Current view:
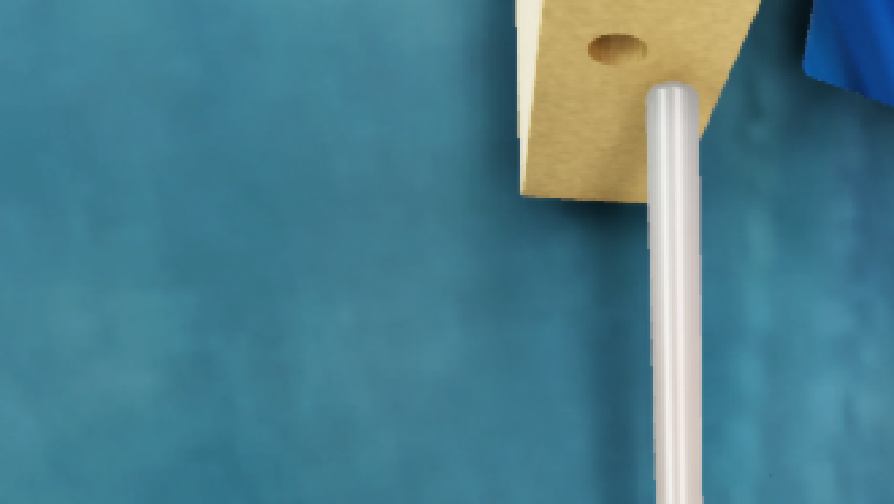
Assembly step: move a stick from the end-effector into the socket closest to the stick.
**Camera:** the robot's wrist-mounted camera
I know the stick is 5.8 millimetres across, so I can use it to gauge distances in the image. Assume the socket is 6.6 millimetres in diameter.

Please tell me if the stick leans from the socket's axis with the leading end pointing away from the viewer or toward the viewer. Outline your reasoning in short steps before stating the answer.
If it were straight, the stick would be seen about 65° from end-on
It's seen about 73° from end-on
Its back end leans 73 - 65 = 8° away from the viewer, so its leading end points toward the viewer
=> toward
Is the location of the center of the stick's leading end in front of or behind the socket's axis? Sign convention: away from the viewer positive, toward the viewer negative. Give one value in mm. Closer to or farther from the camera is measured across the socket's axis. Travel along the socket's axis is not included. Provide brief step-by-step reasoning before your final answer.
Leading end at (672, 88), socket at (617, 50)
Gap along the axis ≈ 2.0 mm
Pushed straight in, it lands at (672, 69)
Its miss has a component of 18.9 px away from the viewer
Scale that way ≈ 4.8 px/mm
Offset = 18.9 / 4.8 = 3.9 mm
=> 3.9
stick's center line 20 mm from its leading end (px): (675, 281)
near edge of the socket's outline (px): (616, 33)
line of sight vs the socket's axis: 63 degrees
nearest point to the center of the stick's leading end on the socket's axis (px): (618, 70)
